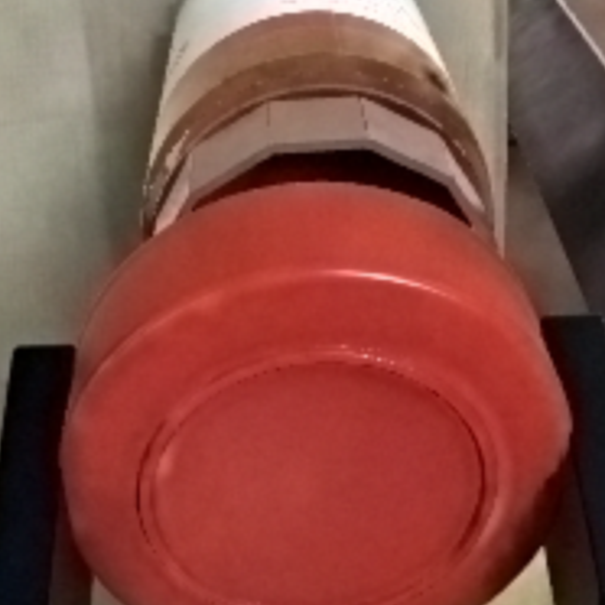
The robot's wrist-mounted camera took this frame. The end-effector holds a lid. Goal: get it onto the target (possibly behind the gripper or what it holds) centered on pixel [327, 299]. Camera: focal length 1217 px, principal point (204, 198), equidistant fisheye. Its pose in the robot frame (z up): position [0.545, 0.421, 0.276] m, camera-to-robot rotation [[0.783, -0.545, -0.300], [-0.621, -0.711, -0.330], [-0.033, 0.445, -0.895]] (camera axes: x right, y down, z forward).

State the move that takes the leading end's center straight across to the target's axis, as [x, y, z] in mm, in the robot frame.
[0.5, -5.4, 0.0]
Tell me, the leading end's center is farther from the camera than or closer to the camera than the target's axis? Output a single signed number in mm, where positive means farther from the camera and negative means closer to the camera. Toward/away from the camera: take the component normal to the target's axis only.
-4.4
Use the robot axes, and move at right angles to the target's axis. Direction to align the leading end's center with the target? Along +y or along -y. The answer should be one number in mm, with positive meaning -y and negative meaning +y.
5.4
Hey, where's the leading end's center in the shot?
(309, 394)
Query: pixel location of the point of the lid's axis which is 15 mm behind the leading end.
(316, 476)
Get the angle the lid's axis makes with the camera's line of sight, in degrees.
36°
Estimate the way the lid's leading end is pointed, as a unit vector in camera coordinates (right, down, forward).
[0.02, -0.45, 0.89]
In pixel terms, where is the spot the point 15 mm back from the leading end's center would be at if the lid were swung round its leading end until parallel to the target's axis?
(314, 475)
